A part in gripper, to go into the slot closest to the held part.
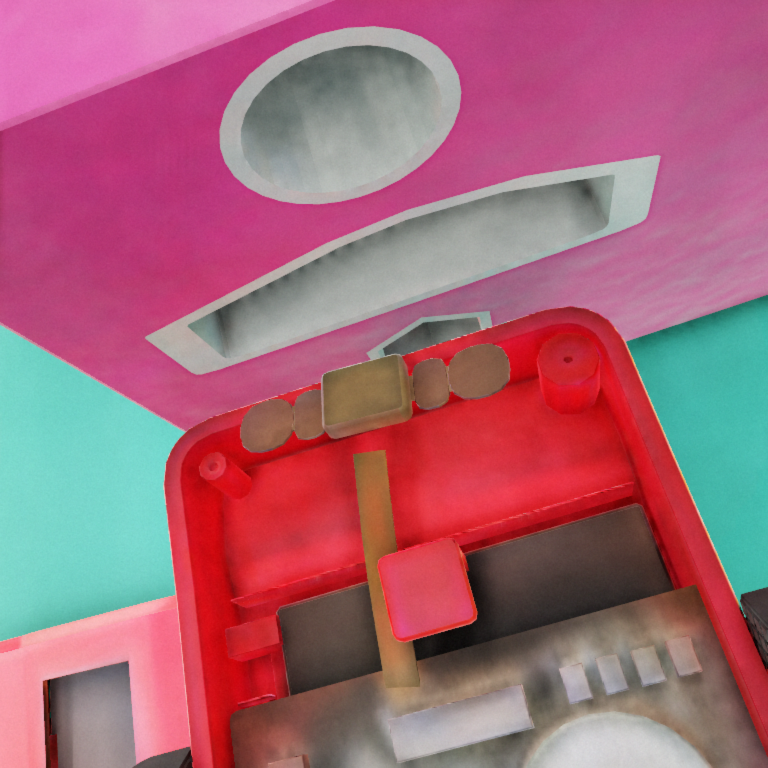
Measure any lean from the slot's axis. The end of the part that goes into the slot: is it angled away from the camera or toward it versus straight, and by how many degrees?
Away from the camera, 7°

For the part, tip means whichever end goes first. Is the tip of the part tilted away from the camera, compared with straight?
Yes

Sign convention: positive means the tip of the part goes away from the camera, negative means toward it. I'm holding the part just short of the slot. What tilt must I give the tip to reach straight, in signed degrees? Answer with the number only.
-7

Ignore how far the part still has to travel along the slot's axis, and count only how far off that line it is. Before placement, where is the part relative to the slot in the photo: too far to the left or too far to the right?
It's too far to the left.
